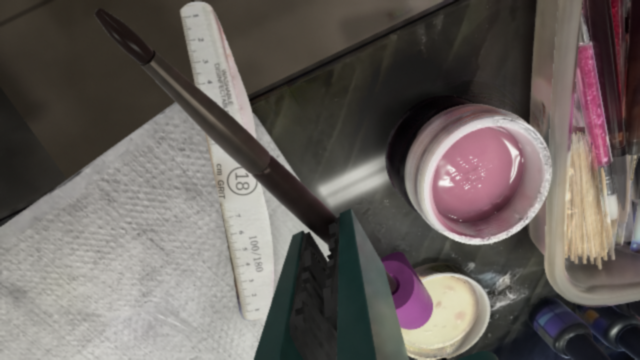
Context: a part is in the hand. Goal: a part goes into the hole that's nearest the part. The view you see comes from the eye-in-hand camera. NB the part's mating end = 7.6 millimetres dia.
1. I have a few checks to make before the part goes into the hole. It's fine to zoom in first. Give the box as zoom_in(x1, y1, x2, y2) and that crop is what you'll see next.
zoom_in(350, 250, 450, 350)
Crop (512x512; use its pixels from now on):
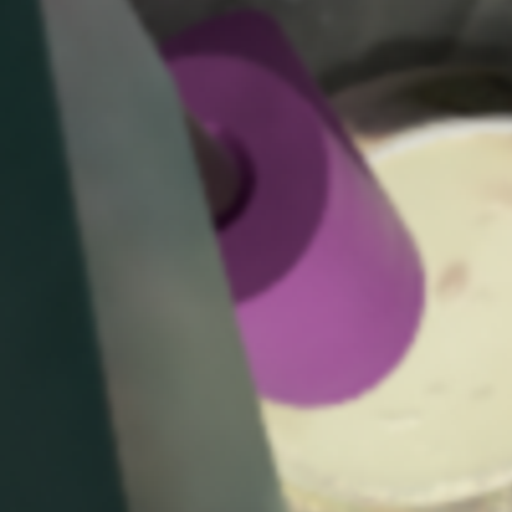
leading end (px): (209, 187)
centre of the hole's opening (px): (199, 179)
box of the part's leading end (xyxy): [175, 152, 244, 223]
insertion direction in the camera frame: [0.42, 0.49, 0.77]
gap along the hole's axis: 1.5 mm
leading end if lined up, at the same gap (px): (194, 174)
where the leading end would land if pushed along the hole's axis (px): (214, 192)

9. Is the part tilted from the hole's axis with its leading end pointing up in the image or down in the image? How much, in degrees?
Can't tell exactly from this view: somewhere between 19° up and 14° down. A closer look or another angle would help.

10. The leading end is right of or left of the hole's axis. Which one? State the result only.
right

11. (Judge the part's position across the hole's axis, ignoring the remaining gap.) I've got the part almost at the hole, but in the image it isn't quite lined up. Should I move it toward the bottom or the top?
top

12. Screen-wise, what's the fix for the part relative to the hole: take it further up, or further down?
Take it further up on the screen.
